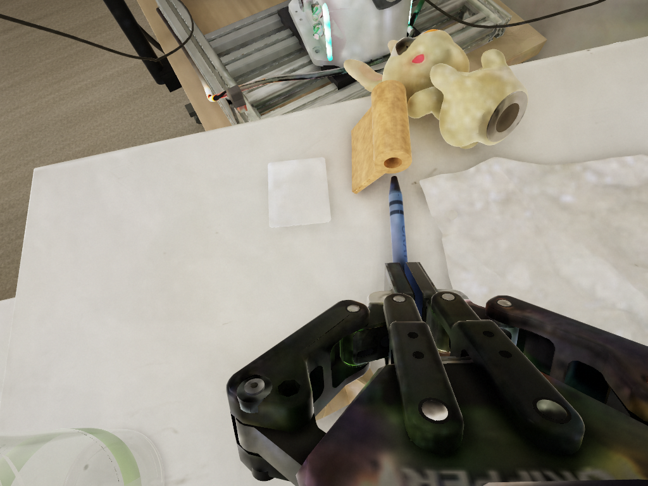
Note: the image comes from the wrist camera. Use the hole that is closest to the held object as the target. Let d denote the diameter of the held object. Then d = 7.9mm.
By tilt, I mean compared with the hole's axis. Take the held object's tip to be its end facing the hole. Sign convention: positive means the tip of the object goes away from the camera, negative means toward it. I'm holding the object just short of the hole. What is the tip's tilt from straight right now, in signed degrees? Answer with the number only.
-2.9
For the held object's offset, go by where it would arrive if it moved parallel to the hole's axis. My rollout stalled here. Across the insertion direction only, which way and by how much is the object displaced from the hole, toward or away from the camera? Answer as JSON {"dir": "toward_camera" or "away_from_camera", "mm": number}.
{"dir": "away_from_camera", "mm": 8.4}
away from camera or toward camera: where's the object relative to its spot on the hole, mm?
away from camera, 8.4 mm
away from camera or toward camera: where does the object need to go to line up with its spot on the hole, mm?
toward camera, 8.4 mm
